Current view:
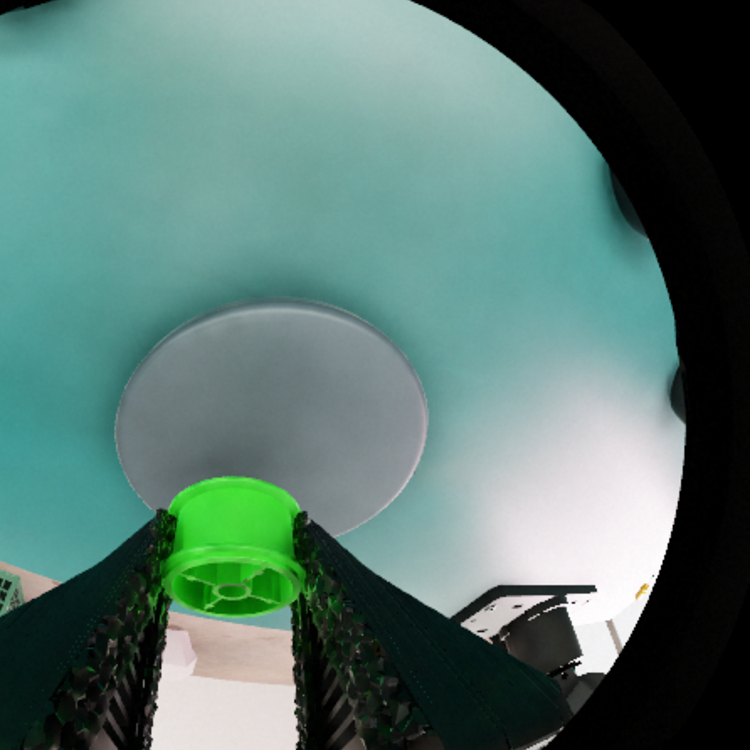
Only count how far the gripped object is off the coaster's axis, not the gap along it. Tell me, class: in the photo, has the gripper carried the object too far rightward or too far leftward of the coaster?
It has carried it too far leftward.
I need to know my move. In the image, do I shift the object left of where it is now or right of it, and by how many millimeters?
Right of it, 12.0 mm
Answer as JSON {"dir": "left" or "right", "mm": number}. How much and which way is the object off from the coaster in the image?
{"dir": "left", "mm": 12.0}
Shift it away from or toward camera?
Away
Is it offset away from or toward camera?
Toward
